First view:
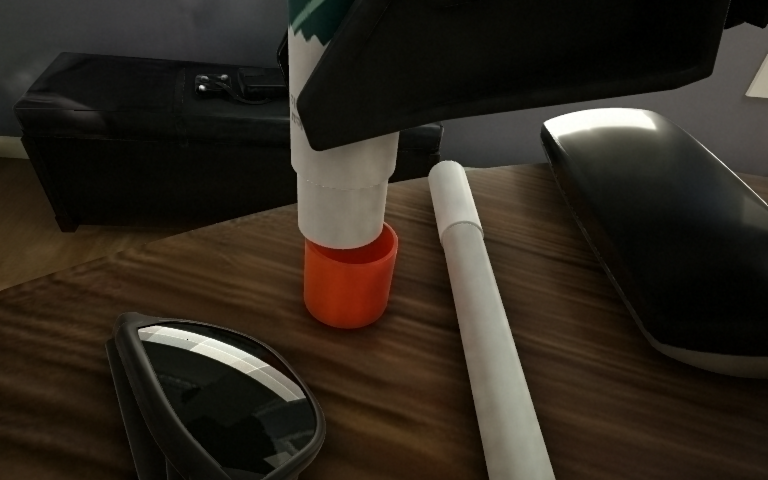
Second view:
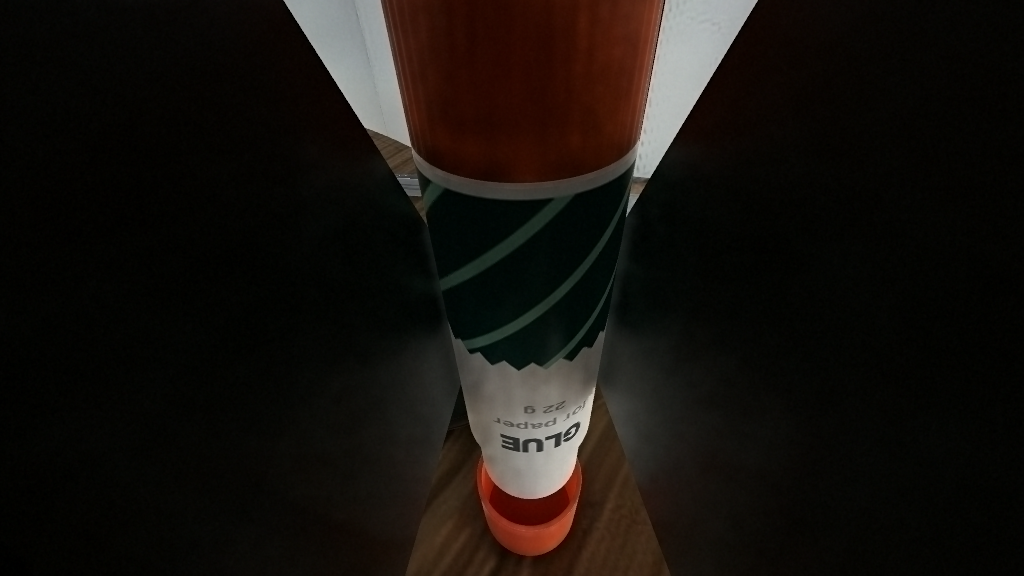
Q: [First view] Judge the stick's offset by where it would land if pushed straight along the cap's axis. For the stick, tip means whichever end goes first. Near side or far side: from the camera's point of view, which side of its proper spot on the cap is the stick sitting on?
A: Near side

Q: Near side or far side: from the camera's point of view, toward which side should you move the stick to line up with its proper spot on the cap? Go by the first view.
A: Far side

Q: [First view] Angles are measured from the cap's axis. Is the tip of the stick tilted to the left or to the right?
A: The tip is tilted to the right.

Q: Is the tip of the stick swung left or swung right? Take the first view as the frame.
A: It's swung right.

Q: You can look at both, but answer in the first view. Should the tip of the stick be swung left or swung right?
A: It should be swung left.

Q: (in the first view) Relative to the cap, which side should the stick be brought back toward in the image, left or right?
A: Right

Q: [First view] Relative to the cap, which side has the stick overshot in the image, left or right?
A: Left

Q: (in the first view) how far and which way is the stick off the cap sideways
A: 3.6 mm left
